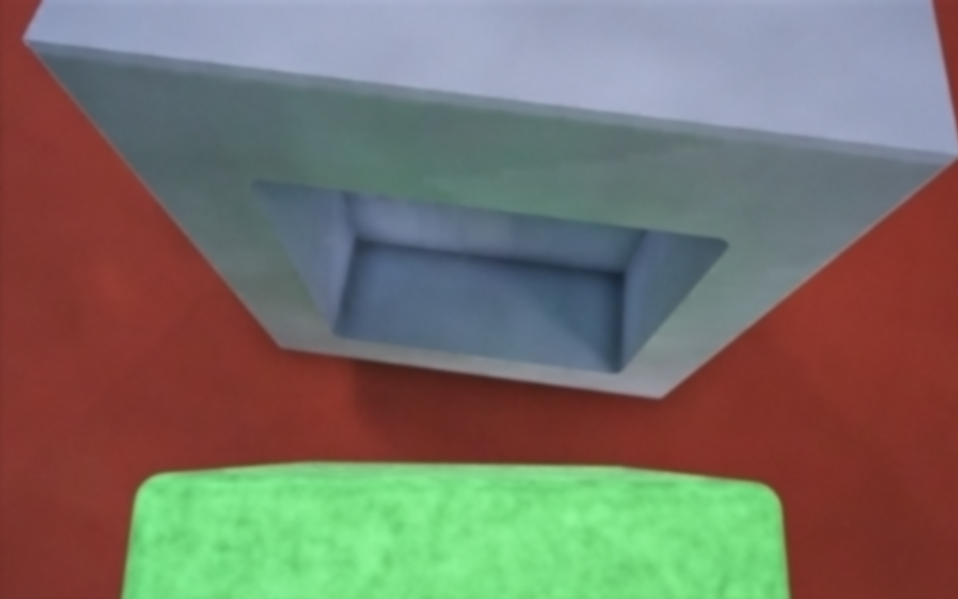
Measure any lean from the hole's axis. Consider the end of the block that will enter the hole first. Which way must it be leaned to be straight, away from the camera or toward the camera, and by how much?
Away from the camera, 9.0°
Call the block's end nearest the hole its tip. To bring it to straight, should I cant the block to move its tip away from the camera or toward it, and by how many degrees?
Tip away from the camera, 9.0°
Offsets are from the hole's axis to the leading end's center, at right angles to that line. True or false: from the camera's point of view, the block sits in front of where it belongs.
True
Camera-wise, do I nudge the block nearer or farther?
farther
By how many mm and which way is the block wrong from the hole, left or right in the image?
0.8 mm right
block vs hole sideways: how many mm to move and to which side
0.8 mm, left
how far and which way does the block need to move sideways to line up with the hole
0.8 mm left
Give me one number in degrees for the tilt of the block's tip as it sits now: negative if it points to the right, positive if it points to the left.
+6.8°
